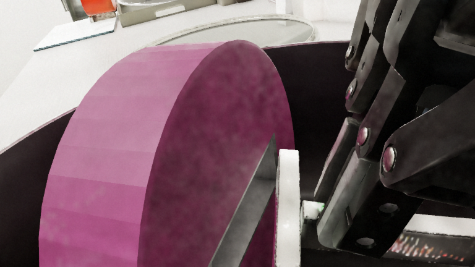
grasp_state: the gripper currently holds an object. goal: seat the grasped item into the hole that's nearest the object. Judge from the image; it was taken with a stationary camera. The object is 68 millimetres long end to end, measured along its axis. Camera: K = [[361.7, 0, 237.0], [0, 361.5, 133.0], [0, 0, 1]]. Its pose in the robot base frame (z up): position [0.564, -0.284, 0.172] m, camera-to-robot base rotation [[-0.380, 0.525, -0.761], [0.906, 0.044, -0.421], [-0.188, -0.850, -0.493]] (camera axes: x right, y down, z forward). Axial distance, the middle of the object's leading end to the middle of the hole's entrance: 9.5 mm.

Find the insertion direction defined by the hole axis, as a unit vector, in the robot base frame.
[0.00, -1.00, 0.00]

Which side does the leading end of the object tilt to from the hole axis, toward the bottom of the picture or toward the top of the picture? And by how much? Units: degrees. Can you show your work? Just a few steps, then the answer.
Leading end at (274, 213)
50 mm back along its center line: (418, 228)
If it were straight, that would be at (432, 236)
The difference has a component of 6.3 px toward the top of the picture
At about 3.15 px/mm, that's 6.3 / 3.15 = 2.0 mm
Its rear end leans asin(2.0 / 50) = 2° that way, so its leading end points toward the bottom of the picture
Answer: down, 2°

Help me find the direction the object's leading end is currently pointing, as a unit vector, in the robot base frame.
[0.27, -0.94, 0.22]

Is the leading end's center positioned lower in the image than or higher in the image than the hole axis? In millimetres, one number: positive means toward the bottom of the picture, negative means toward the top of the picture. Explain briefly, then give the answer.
Leading end at (274, 213), hole at (250, 210)
Gap along the axis ≈ 9.5 mm
Pushed straight in, it lands at (250, 209)
Its miss has a component of 0.6 px toward the top of the picture
Scale that way ≈ 2.76 px/mm
Offset = 0.6 / 2.76 = 0.2 mm
Answer: -0.2

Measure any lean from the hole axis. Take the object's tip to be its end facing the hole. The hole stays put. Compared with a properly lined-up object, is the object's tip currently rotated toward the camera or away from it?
The tip is rotated 21° toward the camera.

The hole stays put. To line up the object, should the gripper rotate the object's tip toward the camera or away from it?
Rotate the tip 21° away from the camera.

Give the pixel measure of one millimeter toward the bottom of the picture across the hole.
2.8

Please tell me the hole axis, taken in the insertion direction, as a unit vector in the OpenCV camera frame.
[-0.91, -0.04, 0.42]
